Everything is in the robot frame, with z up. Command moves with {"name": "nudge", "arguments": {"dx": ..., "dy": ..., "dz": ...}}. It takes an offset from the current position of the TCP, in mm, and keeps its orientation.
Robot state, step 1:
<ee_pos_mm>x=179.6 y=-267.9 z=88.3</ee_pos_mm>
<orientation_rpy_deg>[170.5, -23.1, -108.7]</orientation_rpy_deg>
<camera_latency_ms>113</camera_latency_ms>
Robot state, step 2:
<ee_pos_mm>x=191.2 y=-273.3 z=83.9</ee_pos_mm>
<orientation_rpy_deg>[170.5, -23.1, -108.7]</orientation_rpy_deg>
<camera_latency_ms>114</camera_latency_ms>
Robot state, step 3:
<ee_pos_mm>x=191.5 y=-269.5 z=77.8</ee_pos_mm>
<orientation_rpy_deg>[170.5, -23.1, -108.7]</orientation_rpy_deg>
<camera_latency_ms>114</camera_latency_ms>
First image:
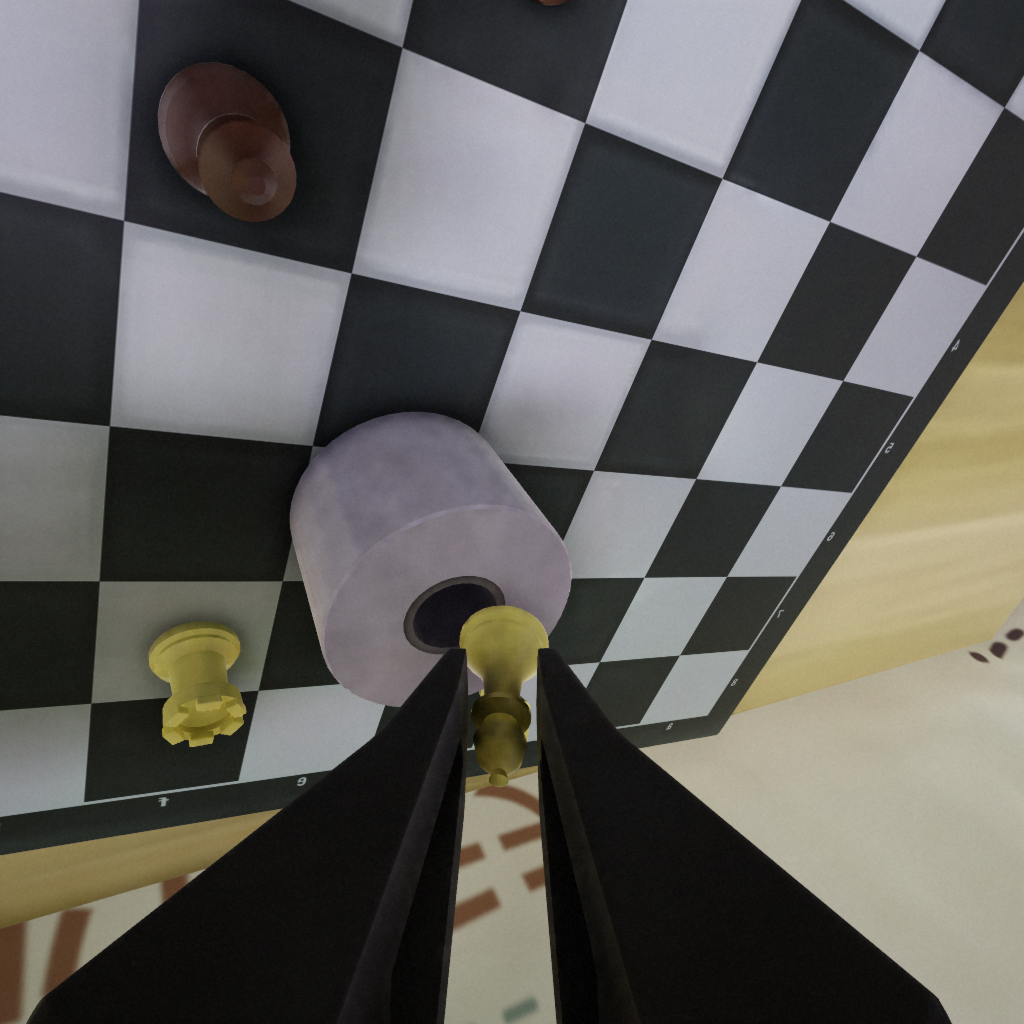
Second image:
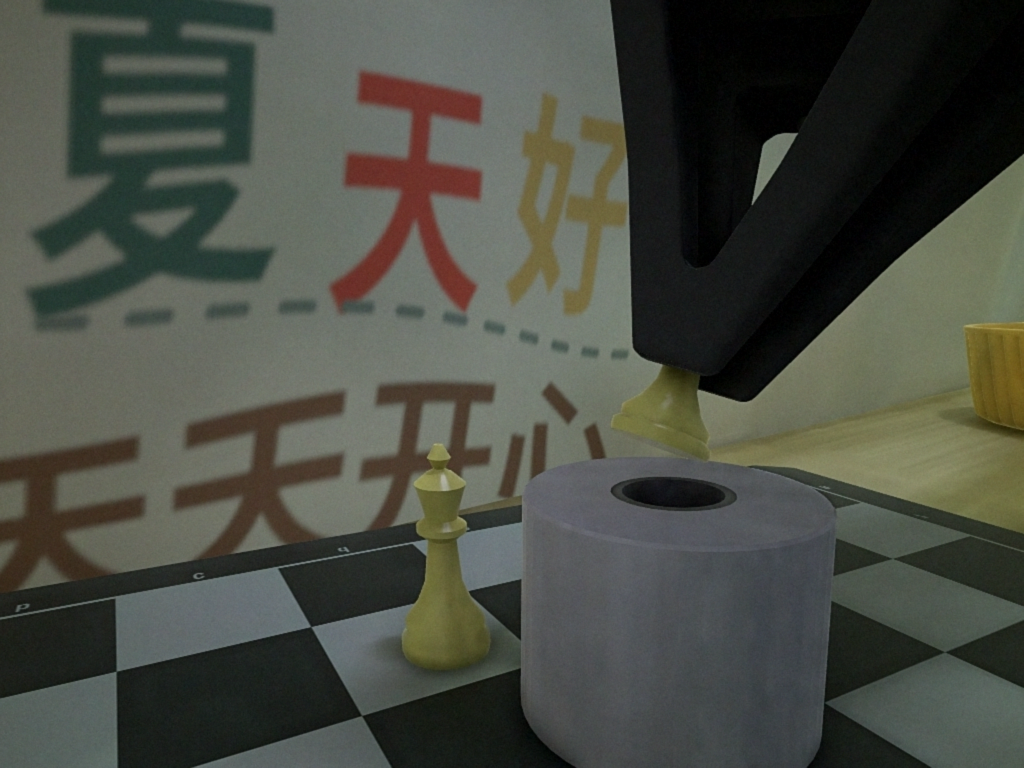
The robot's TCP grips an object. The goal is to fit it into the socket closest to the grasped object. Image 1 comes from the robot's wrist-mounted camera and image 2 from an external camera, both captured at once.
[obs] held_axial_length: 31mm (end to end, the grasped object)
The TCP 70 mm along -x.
{"name": "nudge", "arguments": {"dx": -70.0, "dy": 0.0, "dz": 0.0}}

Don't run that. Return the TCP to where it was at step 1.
{"name": "nudge", "arguments": {"dx": -11.9, "dy": 1.6, "dz": 10.5}}
